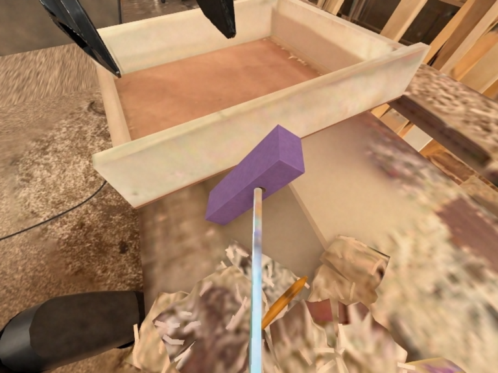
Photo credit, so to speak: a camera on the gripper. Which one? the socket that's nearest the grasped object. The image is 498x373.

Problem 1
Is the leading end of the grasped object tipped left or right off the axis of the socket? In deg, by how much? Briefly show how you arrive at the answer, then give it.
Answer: Leading end at [258, 188]
50 mm back along its center line: [257, 246]
If it were straight, that would be at [256, 250]
The difference has a component of 1.0 px right
At about 1.51 px/mm, that's 1.0 / 1.51 = 0.7 mm
Its rear end leans asin(0.7 / 50) = 1° that way, so its leading end points left
Final answer: Left, 1°
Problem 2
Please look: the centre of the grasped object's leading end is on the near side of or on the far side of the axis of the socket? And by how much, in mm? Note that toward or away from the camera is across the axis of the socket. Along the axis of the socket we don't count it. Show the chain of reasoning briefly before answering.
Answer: Leading end at [258, 188], socket at [260, 190]
Gap along the axis ≈ 0.6 mm
Pushed straight in, it lands at [258, 188]
Its miss has a component of 1.9 px to the near side
Scale that way ≈ 0.68 px/mm
Offset = 1.9 / 0.68 = 2.8 mm
Final answer: Near side, 2.8 mm
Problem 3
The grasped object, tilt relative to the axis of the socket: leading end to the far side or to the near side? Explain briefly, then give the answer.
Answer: If it were straight, the grasped object would be seen about 56° from end-on
It's seen about 48° from end-on
Its rear end leans 56 - 48 = 8° to the near side, so its leading end points to the far side
Final answer: Far side
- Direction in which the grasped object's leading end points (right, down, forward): [0.04, -0.74, 0.67]
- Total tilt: 8°
